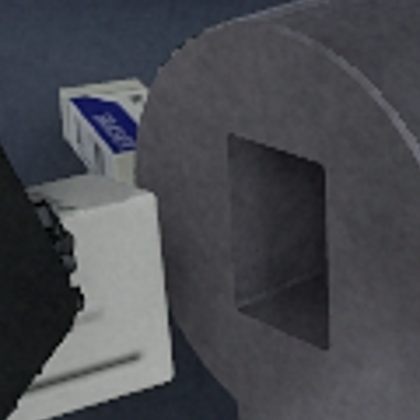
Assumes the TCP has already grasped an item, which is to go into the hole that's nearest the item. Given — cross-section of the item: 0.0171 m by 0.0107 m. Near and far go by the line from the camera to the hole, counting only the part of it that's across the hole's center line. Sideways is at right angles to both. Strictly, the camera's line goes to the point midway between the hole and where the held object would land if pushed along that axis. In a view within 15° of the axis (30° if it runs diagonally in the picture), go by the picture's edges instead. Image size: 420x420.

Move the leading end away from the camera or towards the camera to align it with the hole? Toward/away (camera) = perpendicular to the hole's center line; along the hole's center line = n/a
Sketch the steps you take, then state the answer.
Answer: Leading end at (134, 273), hole at (277, 241)
Gap along the axis ≈ 19.8 mm
Pushed straight in, it lands at (293, 210)
Its miss has a component of 26.8 px towards the camera
Scale that way ≈ 6.74 px/mm
Offset = 26.8 / 6.74 = 4.0 mm
=> away

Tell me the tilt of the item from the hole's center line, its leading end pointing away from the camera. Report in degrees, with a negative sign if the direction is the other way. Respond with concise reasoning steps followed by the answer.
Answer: Leading end at (134, 273)
10 mm back along its center line: (36, 300)
If it were straight, that would be at (45, 308)
The difference has a component of 6.1 px away from the camera
At about 5.9 px/mm, that's 6.1 / 5.9 = 1.0 mm
Its back end leans asin(1.0 / 10) = 6° that way, so its leading end points towards the camera
=> -6

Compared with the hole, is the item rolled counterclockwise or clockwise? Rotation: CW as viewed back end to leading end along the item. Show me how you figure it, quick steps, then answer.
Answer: Across its leading end, its midline runs from (124, 180) to (143, 363)
Matched to the hole, that would run from (130, 183) to (138, 359)
So it's rolled about 6° counterclockwise
=> counterclockwise

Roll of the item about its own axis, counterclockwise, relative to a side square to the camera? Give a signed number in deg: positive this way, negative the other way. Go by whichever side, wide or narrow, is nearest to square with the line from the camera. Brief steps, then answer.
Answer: Across its leading end, its midline runs from (124, 180) to (143, 363)
Square to the camera, that would run from (107, 180) to (161, 367)
So it's rolled about 21° clockwise
=> -21

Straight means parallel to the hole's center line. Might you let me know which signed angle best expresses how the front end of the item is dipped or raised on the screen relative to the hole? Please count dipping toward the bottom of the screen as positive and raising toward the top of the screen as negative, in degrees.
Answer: +5°

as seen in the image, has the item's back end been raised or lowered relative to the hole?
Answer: it's been raised.
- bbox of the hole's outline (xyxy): [226, 132, 330, 353]
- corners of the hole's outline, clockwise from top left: (226, 132), (324, 164), (330, 353), (235, 309)
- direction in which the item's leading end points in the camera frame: [0.90, -0.18, 0.39]
